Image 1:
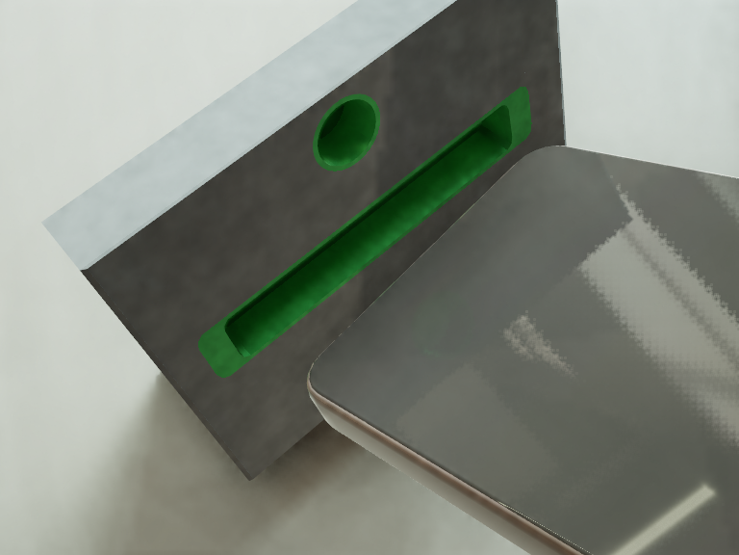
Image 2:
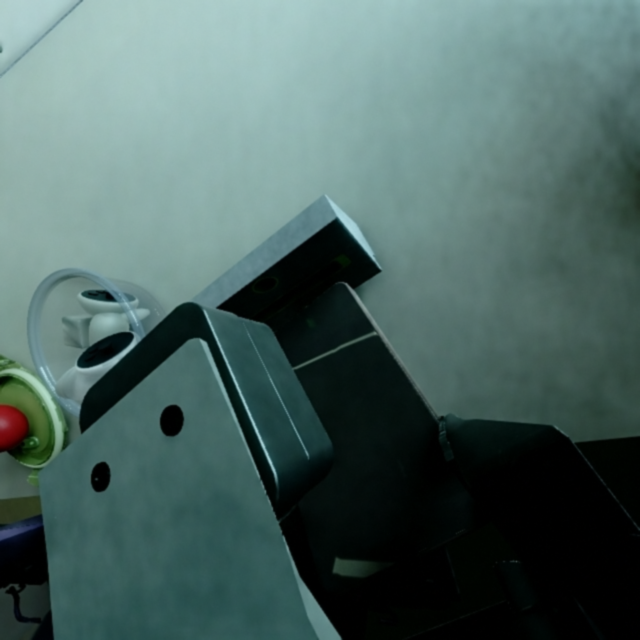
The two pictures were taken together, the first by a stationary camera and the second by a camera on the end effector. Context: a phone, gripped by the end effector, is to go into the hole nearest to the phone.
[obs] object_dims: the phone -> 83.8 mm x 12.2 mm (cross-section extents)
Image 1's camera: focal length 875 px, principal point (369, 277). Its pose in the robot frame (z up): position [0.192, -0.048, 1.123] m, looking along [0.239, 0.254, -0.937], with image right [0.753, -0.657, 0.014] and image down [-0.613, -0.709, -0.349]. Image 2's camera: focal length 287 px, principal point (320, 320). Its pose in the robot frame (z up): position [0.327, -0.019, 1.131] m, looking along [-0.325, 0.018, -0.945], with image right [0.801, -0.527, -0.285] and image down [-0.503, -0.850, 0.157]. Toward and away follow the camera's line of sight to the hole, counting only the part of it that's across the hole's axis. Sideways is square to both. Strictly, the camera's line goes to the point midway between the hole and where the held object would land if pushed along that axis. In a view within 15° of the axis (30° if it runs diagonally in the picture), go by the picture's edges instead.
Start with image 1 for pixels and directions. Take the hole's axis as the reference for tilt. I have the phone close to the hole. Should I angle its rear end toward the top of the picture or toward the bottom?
Bottom
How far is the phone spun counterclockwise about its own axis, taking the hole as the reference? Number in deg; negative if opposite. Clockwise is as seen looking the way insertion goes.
-1.3
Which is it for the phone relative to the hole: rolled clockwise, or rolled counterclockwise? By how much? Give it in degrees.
1.3° clockwise
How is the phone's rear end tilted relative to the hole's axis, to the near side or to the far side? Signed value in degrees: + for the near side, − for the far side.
13.0
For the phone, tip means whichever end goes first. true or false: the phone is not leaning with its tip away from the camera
false
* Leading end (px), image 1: (430, 269)
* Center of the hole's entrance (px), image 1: (378, 227)
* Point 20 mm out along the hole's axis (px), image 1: (434, 273)
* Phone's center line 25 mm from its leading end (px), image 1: (514, 299)
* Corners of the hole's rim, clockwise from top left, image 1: (220, 324), (507, 100), (513, 145), (244, 360)
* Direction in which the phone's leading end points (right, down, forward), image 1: [-0.63, -0.26, 0.74]
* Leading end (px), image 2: (300, 317)
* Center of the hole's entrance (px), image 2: (291, 296)
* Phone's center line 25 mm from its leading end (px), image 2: (312, 342)
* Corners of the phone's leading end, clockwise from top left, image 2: (257, 344), (337, 279), (345, 288), (268, 350)
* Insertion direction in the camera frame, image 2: [-0.39, -0.85, 0.36]
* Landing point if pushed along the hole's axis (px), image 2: (291, 296)
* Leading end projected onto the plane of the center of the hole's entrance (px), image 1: (379, 227)
